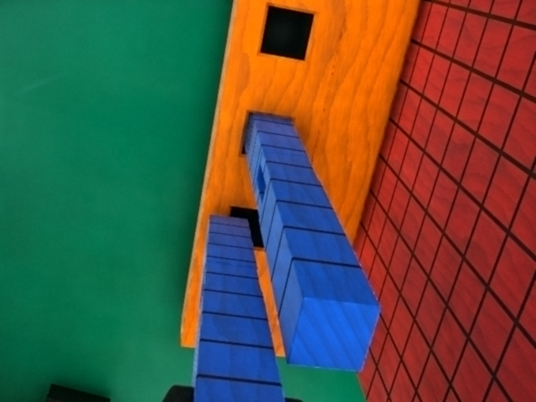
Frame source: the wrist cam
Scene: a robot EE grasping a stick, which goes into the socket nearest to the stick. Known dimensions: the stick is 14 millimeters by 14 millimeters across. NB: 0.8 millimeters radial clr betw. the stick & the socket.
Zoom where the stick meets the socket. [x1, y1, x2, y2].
[130, 160, 290, 320]
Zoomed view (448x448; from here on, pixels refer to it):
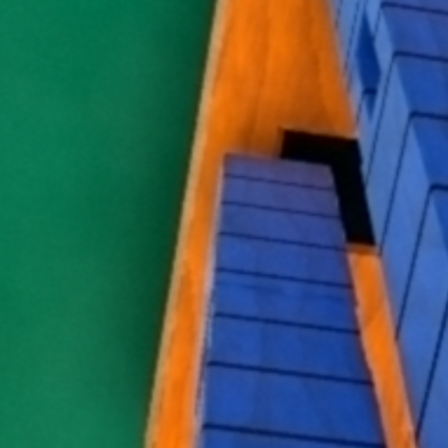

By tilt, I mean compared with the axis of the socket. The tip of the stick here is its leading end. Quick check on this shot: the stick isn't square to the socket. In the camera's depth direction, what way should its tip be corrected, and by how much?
Toward the camera, 13°

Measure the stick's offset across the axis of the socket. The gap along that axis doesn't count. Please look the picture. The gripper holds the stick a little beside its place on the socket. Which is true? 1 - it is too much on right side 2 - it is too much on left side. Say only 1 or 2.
2
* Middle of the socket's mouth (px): (332,192)
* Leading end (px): (269,210)
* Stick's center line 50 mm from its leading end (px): (274,327)
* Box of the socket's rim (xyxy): [261, 128, 403, 253]
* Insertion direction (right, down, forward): [-0.09, -0.39, 0.91]
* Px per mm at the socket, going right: 7.5
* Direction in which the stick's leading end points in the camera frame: [-0.08, -0.18, 0.98]
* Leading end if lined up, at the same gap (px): (334,206)
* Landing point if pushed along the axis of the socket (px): (268,195)
